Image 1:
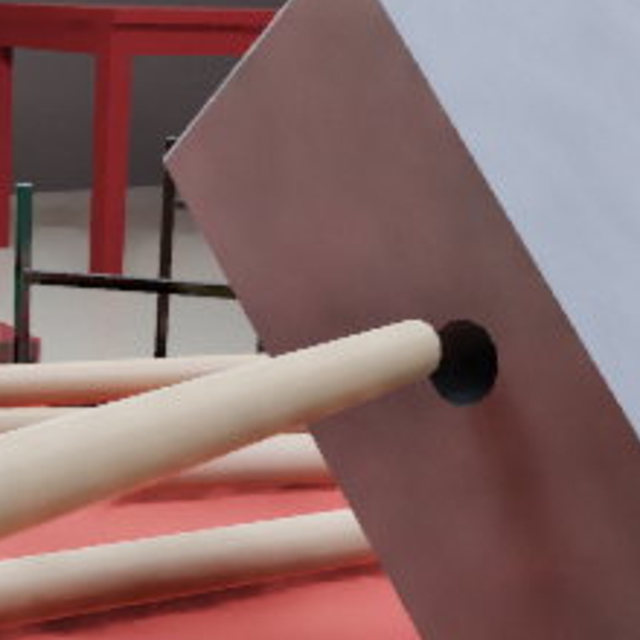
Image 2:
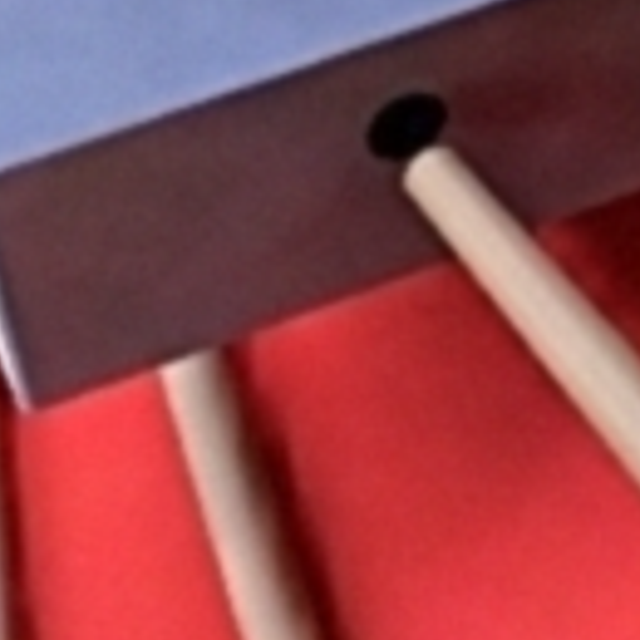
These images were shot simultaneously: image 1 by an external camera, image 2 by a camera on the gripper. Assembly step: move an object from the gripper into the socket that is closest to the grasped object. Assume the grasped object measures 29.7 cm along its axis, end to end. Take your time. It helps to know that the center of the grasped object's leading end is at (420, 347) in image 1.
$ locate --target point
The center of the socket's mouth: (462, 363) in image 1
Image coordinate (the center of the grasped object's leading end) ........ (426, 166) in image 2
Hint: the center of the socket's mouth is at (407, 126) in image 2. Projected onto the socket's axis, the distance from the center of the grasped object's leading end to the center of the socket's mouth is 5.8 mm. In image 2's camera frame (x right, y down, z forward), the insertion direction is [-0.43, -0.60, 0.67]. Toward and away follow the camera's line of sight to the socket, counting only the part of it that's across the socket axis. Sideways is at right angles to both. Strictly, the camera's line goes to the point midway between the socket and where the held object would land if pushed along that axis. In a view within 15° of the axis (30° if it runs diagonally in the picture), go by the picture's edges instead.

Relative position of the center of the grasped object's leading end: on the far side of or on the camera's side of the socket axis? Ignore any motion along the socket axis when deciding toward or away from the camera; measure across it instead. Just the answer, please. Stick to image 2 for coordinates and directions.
camera's side

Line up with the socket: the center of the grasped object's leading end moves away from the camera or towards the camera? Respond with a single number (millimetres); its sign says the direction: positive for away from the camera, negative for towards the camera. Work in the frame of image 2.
2

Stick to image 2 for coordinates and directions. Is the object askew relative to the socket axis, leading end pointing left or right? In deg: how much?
left, 5.9°

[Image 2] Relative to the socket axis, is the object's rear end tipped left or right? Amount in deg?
right, 5.9°

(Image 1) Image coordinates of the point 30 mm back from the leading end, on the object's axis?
(130, 444)

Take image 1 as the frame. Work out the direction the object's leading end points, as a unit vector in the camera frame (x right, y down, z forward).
[0.73, -0.31, 0.61]

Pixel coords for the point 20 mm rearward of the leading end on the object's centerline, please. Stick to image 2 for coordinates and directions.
(582, 350)

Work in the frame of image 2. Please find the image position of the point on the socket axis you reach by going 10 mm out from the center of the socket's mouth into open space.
(465, 217)

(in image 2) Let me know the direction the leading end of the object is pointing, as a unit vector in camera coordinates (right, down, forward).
[-0.53, -0.56, 0.64]

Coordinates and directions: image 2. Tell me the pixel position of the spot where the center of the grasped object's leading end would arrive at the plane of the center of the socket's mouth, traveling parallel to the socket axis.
(393, 114)

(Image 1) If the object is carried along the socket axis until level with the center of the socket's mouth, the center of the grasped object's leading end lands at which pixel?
(471, 339)

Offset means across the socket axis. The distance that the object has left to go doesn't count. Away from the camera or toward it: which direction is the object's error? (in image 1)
Toward the camera.

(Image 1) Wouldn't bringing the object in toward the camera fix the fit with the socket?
No
